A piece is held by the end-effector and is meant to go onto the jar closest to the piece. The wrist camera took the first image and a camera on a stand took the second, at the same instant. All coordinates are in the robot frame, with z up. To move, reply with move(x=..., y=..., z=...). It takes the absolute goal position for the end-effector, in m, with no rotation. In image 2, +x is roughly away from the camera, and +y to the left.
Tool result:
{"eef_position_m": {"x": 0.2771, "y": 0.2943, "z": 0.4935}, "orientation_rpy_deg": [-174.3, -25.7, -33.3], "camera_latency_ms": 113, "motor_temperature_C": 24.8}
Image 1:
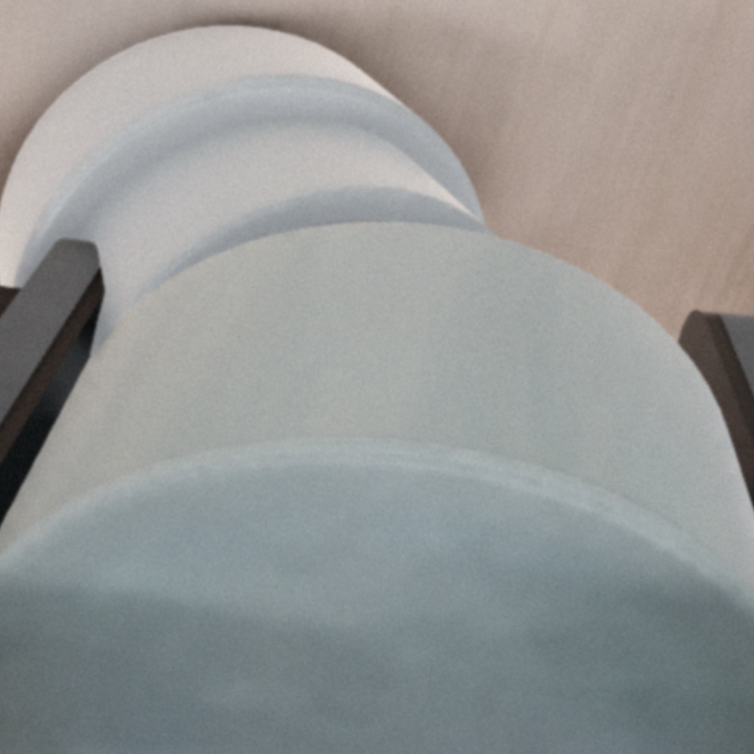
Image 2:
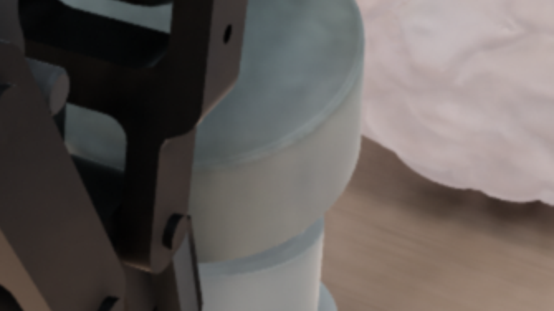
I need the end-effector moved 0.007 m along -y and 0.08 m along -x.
move(x=0.1971, y=0.2873, z=0.4935)
